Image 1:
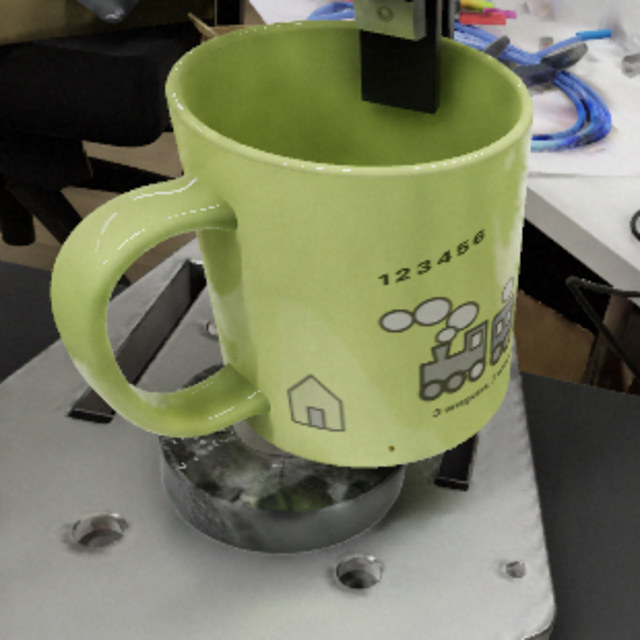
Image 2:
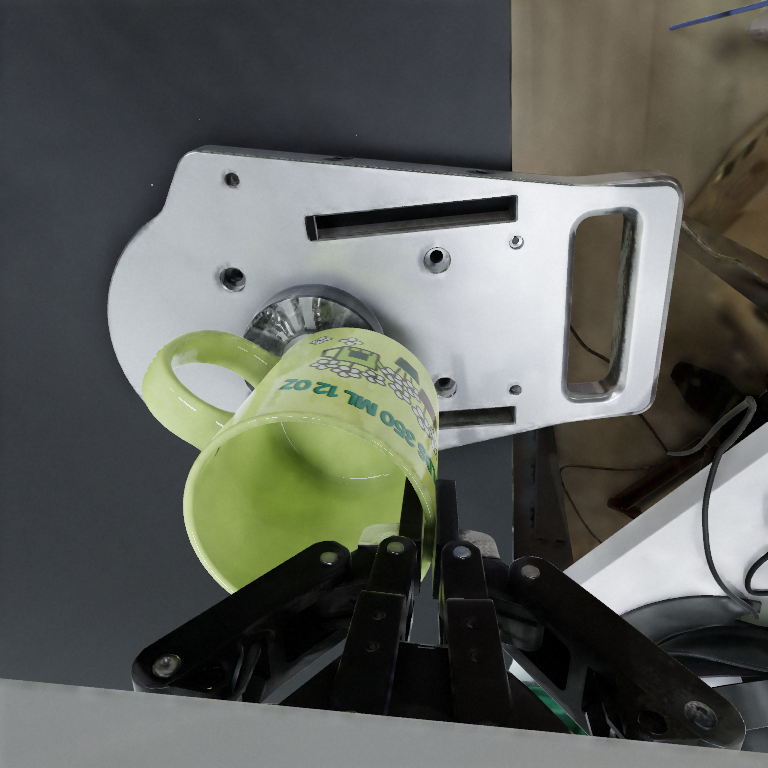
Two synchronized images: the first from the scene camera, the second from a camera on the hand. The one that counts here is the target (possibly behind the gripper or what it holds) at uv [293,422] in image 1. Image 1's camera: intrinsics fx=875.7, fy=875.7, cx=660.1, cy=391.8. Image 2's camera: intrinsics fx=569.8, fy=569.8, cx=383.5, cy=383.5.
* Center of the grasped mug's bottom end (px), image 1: (375, 373)
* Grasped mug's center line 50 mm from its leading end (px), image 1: (368, 241)
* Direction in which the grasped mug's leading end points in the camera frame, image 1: [-0.17, 0.74, 0.65]
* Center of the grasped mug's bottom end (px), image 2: (352, 409)
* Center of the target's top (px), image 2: (311, 366)
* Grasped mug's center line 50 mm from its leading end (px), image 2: (332, 461)
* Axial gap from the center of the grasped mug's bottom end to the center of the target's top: 10.5 mm
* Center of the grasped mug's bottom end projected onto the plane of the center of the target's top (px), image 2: (354, 398)
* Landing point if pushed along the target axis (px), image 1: (372, 398)
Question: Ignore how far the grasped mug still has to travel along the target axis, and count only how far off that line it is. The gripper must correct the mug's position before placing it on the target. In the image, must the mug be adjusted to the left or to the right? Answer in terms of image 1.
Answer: To the left
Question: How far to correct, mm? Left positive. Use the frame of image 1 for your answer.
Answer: 22.4 mm
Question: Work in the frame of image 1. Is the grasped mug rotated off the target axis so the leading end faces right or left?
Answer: Right
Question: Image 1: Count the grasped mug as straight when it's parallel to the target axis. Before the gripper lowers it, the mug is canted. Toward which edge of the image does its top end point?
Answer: Left
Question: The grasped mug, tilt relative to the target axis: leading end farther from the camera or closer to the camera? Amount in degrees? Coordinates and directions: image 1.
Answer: Farther, 2.3°
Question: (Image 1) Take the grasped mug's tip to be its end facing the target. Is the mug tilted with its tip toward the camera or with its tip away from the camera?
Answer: It's tilted 2.3° with its tip away from the camera.
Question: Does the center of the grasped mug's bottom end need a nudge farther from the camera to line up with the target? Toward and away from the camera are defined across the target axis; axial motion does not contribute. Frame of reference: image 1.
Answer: No
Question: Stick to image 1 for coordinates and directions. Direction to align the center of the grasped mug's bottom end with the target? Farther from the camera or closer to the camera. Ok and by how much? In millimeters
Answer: Closer, 14.7 mm
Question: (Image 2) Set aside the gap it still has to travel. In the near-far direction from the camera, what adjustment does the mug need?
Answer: Move it nearer the camera.
